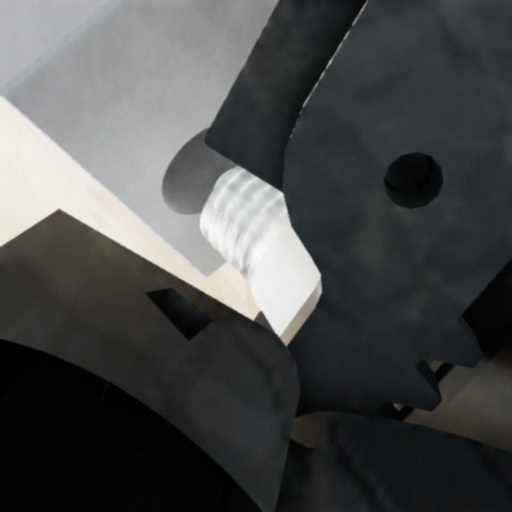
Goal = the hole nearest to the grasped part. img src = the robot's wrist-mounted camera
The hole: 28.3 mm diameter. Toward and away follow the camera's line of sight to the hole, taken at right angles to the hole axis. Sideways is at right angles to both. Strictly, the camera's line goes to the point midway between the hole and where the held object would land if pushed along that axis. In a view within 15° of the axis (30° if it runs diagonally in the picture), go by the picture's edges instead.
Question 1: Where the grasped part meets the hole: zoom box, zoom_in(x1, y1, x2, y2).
zoom_in(100, 50, 370, 320)
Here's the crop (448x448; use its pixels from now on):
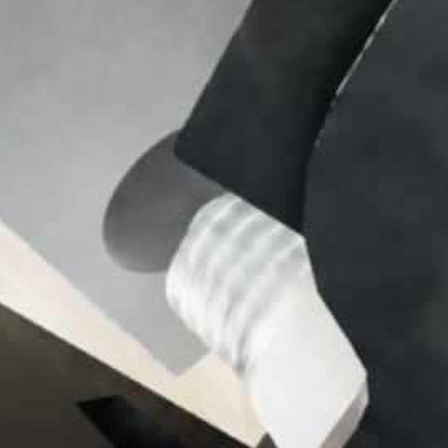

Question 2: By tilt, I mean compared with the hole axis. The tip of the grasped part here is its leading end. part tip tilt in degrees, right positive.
-6.2

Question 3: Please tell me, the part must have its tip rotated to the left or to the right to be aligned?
To the right.

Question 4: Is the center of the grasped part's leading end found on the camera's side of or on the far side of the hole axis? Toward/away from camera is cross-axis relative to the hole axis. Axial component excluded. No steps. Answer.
far side

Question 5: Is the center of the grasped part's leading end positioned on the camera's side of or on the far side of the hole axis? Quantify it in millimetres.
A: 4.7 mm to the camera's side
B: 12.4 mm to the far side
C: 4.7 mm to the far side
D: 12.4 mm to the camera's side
C

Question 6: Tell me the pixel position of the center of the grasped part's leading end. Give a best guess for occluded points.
[206, 217]

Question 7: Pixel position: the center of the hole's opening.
[190, 199]

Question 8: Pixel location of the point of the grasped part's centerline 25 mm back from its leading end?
[321, 322]

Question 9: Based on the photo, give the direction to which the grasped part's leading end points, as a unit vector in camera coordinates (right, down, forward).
[-0.65, -0.63, 0.43]

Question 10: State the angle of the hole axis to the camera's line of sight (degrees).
54.4 degrees

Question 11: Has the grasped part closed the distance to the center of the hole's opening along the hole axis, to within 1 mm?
yes

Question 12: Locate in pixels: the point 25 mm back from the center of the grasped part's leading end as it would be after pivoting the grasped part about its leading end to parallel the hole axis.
[306, 335]

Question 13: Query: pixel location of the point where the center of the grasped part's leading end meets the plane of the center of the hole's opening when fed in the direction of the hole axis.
[202, 213]

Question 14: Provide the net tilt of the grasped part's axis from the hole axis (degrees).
6.3 degrees
